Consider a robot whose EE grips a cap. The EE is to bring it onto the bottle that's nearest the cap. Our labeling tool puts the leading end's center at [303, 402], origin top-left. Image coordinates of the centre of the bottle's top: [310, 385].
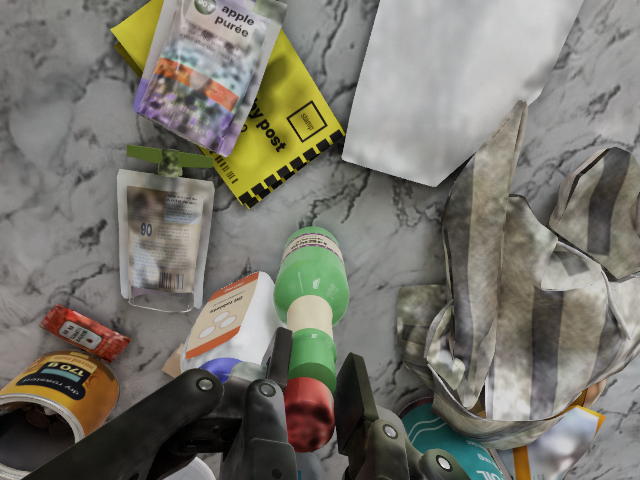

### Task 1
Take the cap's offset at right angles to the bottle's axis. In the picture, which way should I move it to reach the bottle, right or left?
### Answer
right

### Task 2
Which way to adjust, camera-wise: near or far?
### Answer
Near.

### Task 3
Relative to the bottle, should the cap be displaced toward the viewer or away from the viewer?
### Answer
Toward the viewer

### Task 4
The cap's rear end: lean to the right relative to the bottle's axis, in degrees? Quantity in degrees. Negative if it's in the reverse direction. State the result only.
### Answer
-4

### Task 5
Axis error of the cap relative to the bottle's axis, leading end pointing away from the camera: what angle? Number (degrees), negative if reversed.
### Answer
1

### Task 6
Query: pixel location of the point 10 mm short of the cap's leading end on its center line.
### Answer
[302, 421]

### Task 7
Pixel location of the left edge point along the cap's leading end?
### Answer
[273, 402]

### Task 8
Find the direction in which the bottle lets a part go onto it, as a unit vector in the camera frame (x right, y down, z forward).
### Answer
[-0.07, -0.28, 0.96]

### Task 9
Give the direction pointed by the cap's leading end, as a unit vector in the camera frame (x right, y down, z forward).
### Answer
[0.01, -0.27, 0.96]

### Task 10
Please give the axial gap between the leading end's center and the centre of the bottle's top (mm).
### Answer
1.1 mm

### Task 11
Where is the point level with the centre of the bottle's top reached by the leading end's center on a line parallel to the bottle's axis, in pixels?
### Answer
[303, 400]
